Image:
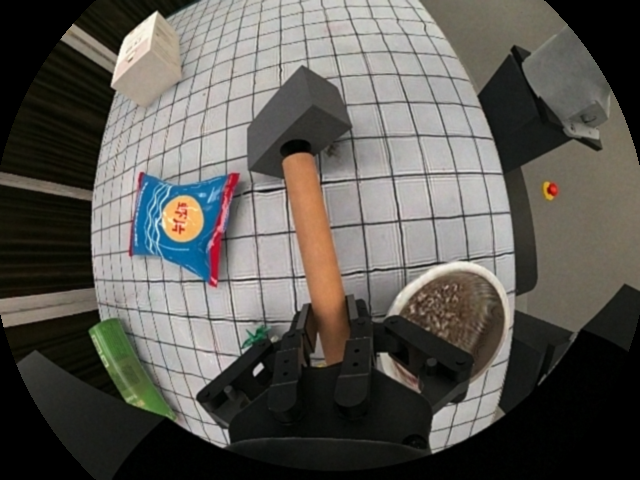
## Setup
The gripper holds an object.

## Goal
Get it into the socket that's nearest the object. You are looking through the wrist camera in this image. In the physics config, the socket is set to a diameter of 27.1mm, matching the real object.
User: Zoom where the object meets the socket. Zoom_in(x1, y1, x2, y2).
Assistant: zoom_in(230, 110, 380, 260)
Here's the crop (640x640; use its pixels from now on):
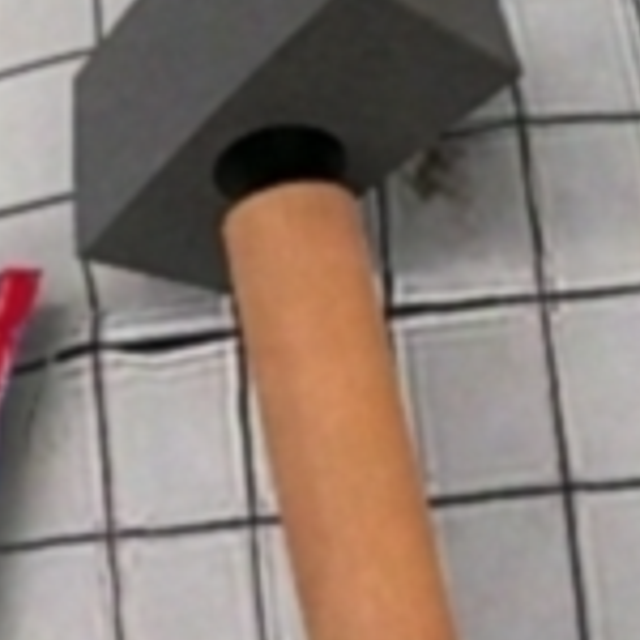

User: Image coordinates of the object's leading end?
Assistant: (289, 214)

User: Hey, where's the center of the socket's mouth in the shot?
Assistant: (280, 168)

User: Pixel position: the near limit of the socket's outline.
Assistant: (273, 125)

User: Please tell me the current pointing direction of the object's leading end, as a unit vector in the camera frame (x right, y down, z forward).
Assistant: [-0.22, -0.97, 0.10]

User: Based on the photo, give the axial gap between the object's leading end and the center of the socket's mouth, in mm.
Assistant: 9.9 mm

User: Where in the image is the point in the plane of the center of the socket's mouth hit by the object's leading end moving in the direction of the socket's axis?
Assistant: (282, 175)

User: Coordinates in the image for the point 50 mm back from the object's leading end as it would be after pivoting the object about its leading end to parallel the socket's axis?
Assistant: (328, 448)

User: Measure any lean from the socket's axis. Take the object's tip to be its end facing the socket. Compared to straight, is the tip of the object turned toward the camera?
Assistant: Yes

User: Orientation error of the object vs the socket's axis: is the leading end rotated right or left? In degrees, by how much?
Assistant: left, 2°

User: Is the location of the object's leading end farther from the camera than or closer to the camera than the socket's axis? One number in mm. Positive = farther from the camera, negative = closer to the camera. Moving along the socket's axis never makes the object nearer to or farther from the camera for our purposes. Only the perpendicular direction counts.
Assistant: +2.2

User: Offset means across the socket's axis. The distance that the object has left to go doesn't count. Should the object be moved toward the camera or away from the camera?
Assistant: toward the camera
